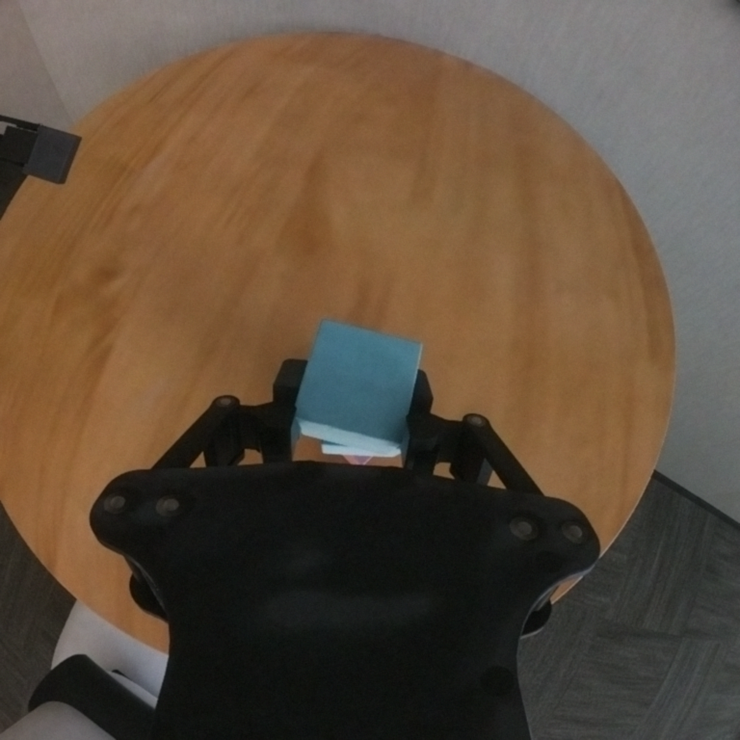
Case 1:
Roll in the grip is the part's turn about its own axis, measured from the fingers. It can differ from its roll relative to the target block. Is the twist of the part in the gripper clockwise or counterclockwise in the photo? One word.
clockwise
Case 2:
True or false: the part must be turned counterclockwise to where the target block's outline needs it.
True
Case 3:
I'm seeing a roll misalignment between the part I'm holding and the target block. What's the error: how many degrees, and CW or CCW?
11° CW
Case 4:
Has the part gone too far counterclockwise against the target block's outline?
No
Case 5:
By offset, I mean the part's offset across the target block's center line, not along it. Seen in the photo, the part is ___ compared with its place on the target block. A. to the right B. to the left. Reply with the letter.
B
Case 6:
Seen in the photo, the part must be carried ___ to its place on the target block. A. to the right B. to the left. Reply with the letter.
A
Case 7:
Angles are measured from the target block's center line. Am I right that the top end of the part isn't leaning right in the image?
Yes
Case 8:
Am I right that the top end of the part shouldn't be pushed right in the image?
No
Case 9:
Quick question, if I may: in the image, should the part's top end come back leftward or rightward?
It should come back 2° rightward.
